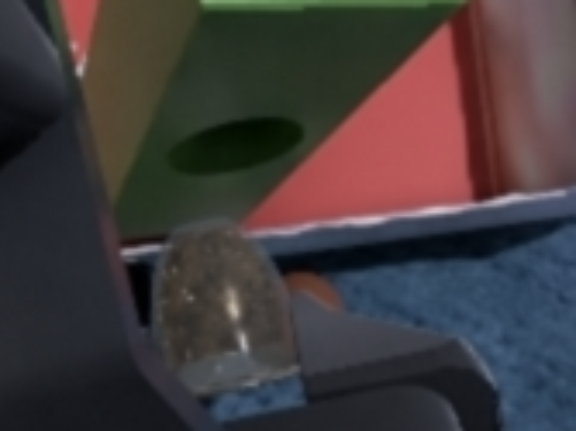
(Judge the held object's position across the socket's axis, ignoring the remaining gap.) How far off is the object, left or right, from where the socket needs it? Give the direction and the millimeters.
10.6 mm left
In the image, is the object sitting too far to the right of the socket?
No
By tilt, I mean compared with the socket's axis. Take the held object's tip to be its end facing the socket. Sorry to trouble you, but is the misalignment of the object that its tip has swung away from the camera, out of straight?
No
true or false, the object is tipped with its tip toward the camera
true
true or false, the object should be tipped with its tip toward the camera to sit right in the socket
false
